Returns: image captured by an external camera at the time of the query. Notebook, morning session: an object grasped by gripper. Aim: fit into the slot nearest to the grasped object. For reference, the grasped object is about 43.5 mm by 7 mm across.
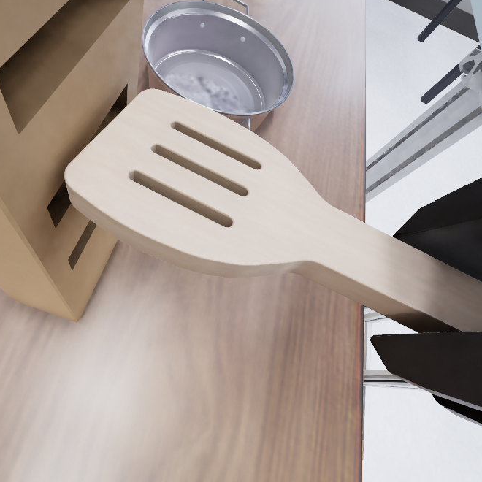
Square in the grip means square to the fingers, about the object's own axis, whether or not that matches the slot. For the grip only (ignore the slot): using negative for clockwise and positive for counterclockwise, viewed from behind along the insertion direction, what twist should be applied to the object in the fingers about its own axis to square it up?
10°
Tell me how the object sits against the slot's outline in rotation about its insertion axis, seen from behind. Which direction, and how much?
Clockwise, 3 degrees
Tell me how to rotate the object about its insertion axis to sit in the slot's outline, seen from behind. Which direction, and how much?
Counterclockwise, 3 degrees
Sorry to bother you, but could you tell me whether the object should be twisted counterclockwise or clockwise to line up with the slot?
Counterclockwise
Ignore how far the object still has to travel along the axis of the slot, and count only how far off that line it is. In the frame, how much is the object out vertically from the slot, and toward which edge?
4 mm, toward the top edge
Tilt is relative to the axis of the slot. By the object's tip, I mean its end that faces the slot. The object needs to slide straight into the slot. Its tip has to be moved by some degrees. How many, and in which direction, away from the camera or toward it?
7 degrees, toward the camera.
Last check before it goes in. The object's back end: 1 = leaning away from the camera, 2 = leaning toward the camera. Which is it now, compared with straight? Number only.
2
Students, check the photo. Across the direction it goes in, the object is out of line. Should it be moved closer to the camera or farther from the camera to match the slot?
Farther
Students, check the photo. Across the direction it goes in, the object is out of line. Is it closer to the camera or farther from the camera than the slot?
Closer
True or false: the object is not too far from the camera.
True
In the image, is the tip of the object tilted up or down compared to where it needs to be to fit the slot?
up
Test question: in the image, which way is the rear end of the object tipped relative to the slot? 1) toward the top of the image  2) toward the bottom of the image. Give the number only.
2
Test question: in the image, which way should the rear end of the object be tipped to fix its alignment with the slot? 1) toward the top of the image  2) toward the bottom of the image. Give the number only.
1
